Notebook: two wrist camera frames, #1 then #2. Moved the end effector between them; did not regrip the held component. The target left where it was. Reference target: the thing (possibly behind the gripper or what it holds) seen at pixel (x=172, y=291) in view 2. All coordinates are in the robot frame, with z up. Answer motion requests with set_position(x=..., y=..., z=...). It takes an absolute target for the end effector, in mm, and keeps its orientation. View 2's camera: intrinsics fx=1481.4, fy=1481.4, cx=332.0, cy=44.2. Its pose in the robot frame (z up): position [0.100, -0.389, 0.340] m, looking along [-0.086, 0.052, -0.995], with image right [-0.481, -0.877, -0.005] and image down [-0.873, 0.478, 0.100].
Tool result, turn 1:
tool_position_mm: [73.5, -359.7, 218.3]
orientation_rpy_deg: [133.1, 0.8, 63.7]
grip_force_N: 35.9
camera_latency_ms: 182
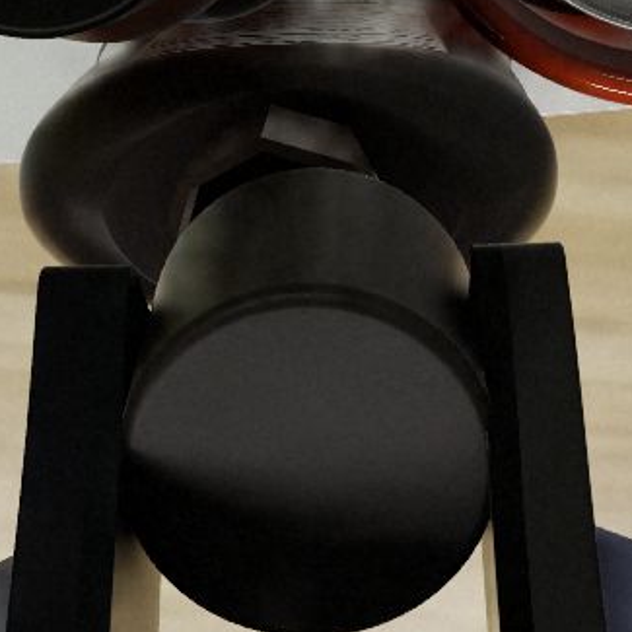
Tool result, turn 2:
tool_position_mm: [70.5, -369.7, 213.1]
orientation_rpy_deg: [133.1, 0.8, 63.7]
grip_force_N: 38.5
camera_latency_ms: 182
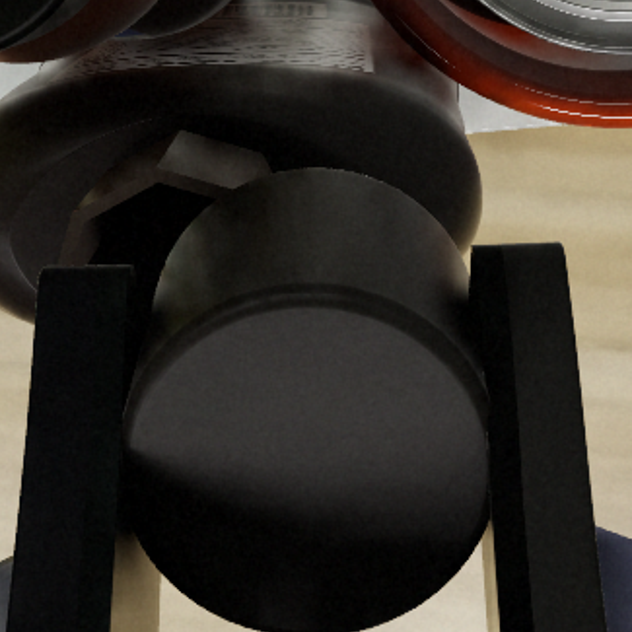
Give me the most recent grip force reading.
38.5 N

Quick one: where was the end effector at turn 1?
[73.5, -359.7, 218.3]
